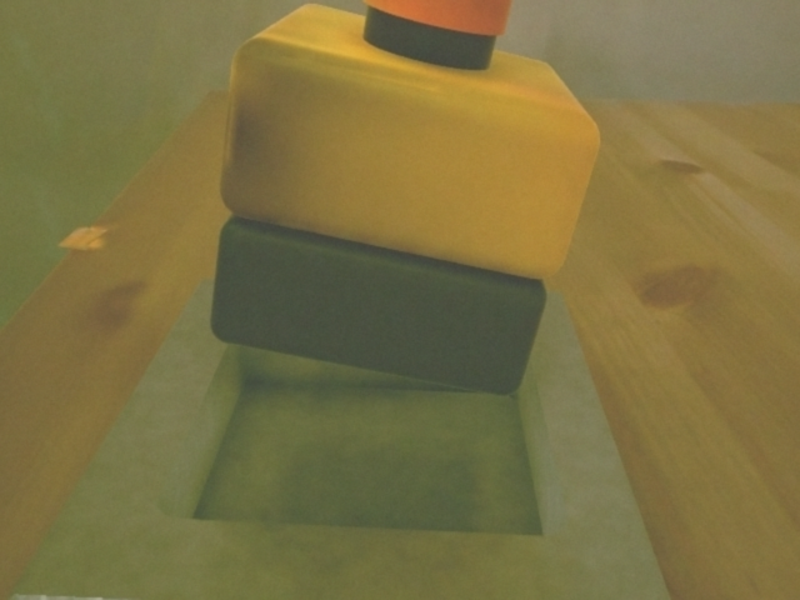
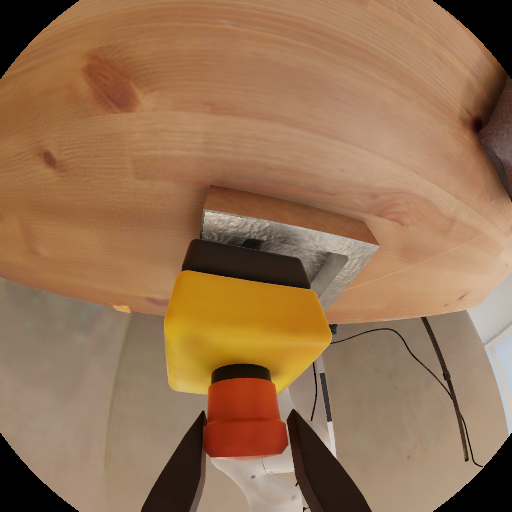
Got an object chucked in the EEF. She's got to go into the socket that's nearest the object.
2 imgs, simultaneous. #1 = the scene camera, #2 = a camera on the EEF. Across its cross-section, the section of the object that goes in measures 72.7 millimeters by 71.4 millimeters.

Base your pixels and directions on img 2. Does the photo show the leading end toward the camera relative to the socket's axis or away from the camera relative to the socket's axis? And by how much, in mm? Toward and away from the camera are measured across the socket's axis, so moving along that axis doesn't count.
toward, 10.0 mm

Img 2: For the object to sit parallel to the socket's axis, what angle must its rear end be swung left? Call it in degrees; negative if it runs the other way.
+1

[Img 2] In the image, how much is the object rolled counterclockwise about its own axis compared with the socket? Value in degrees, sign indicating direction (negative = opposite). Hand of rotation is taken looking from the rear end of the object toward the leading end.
-1

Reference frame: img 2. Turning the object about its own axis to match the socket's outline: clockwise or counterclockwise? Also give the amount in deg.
counterclockwise, 1°

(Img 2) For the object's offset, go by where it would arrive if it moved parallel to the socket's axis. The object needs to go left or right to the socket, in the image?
Right

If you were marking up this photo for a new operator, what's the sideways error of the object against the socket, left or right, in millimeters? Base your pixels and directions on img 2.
Left, 33.9 mm

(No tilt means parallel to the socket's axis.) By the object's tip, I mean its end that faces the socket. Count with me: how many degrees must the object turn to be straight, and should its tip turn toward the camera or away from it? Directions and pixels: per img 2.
9 degrees, toward the camera.
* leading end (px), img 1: [375, 307]
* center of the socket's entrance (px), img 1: [372, 406]
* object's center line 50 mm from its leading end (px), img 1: [412, 119]
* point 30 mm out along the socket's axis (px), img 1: [374, 286]
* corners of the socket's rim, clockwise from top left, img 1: [239, 318], [524, 330], [572, 536], [148, 518]
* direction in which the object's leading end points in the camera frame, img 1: [-0.19, 0.89, 0.41]
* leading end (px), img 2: [237, 287]
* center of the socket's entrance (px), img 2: [283, 284]
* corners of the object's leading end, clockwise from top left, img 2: [191, 235], [302, 257], [269, 322], [185, 310]
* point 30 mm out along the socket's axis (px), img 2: [289, 318]
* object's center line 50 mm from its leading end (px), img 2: [237, 350]
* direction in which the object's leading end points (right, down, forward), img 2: [-0.06, -0.58, 0.81]
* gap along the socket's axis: 7.1 mm
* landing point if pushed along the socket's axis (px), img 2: [237, 279]
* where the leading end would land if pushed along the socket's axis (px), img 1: [374, 330]

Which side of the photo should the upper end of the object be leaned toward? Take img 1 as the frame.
The left.

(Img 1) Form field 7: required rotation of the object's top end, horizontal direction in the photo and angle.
Left, 9°
